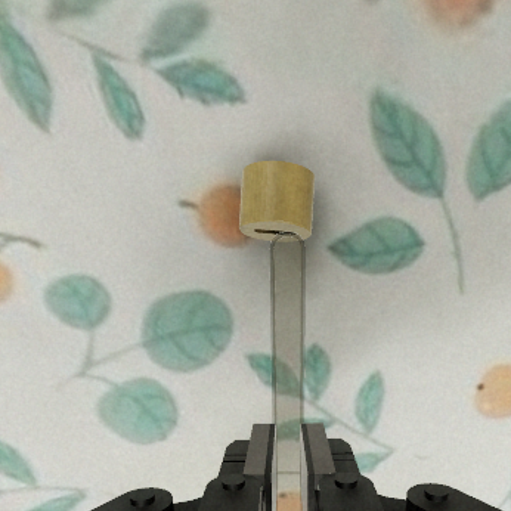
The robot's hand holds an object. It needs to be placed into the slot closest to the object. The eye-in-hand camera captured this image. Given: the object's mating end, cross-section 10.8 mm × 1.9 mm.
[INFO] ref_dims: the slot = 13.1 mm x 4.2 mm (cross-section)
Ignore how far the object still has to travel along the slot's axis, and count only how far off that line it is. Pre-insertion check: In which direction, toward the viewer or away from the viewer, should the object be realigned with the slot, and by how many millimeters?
Away from the viewer, 4.3 mm

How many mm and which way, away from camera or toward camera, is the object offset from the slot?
4.3 mm toward the camera.
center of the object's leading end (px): x=287, y=231
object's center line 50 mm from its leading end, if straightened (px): x=277, y=396
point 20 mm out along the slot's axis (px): x=271, y=297
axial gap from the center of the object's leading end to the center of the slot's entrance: 0.7 mm

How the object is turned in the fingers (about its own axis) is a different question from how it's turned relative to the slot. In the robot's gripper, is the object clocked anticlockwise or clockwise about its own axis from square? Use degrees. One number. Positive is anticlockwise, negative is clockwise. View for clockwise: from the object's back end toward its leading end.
4
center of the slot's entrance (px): x=275, y=232

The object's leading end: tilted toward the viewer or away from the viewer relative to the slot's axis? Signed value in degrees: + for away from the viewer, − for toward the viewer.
1
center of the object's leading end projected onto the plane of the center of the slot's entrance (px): x=287, y=229
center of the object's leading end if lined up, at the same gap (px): x=275, y=234

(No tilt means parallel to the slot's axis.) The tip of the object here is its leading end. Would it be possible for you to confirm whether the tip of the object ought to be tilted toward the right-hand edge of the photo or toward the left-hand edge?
It ought to be tilted toward the right-hand edge.
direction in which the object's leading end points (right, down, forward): [-0.01, -1.00, 0.00]
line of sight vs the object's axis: 74°
